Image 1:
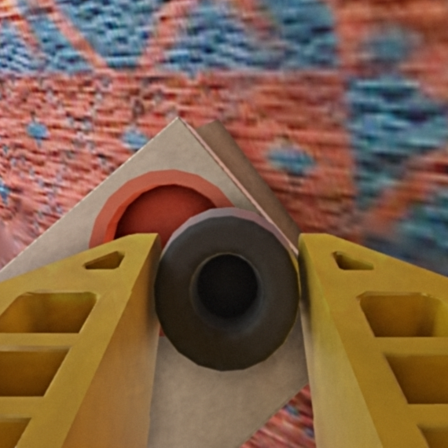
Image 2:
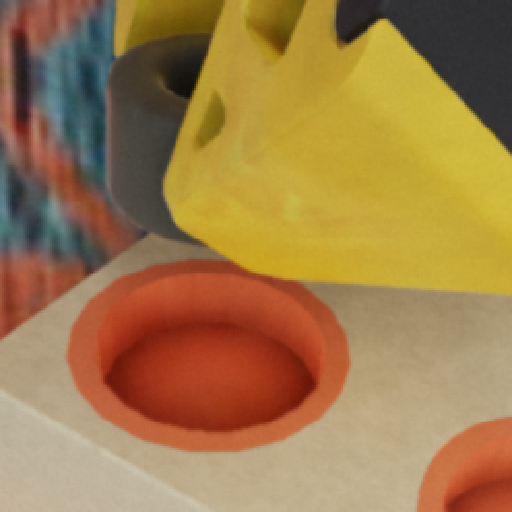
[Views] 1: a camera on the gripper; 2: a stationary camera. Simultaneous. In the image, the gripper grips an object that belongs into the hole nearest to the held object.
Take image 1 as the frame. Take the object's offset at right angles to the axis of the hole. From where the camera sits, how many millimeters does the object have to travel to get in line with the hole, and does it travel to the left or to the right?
13 mm, to the left

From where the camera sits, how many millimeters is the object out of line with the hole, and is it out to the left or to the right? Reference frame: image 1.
13 mm, to the right

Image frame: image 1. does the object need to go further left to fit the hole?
yes

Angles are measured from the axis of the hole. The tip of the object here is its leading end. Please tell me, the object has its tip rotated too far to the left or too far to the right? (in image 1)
Too far to the left.

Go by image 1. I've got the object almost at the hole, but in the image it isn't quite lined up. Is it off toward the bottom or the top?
bottom
